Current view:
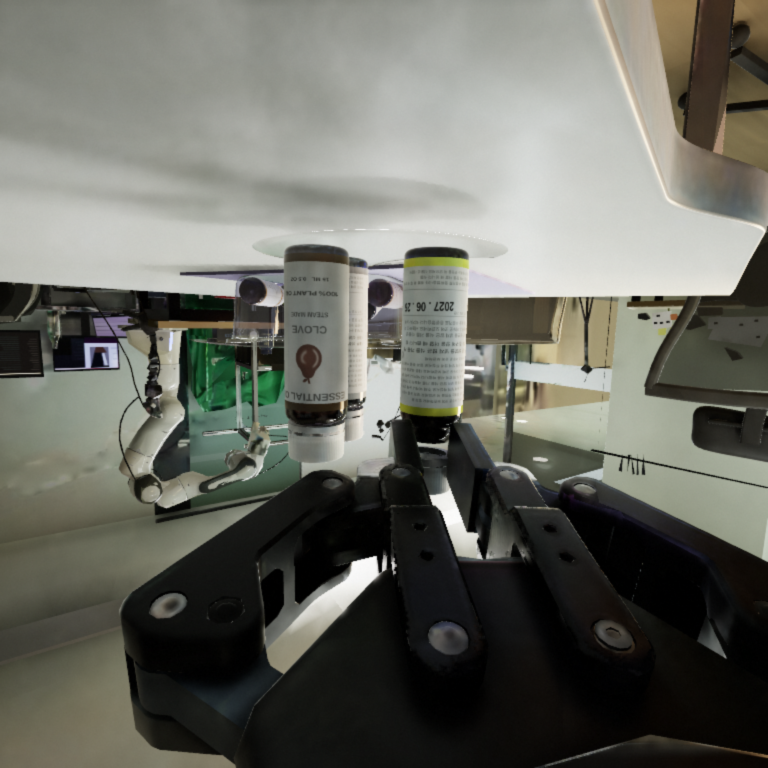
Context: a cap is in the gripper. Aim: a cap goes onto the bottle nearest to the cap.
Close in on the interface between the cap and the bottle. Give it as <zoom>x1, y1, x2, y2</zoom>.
<zoom>370, 410, 470, 510</zoom>
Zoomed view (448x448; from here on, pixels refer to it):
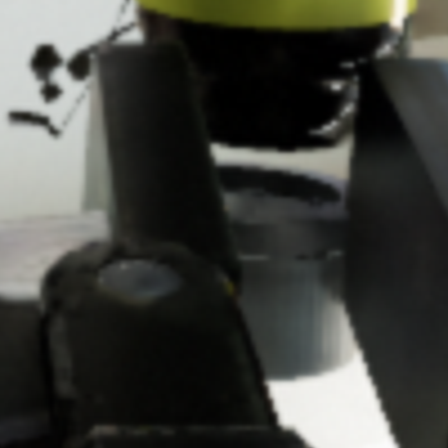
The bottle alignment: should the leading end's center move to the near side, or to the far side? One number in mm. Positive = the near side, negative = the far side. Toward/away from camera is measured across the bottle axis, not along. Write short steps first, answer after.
Leading end at (245, 187), bottle at (268, 127)
Gap along the axis ≈ 5.3 mm
Pushed straight on, it lands at (248, 127)
Its miss has a component of 1.1 px to the near side
Scale that way ≈ 2.92 px/mm
Offset = 1.1 / 2.92 = 0.4 mm
=> -0.4
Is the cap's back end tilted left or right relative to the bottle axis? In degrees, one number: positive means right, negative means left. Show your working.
Leading end at (245, 187)
10 mm back along its center line: (238, 301)
If it were straight, that would be at (242, 299)
The difference has a component of 3.3 px left
At about 11.62 px/mm, that's 3.3 / 11.62 = 0.3 mm
Its back end leans asin(0.3 / 10) = 2° that way, so its leading end points right
=> -2
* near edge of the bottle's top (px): (268, 151)
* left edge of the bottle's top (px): (174, 122)
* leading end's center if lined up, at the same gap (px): (266, 187)
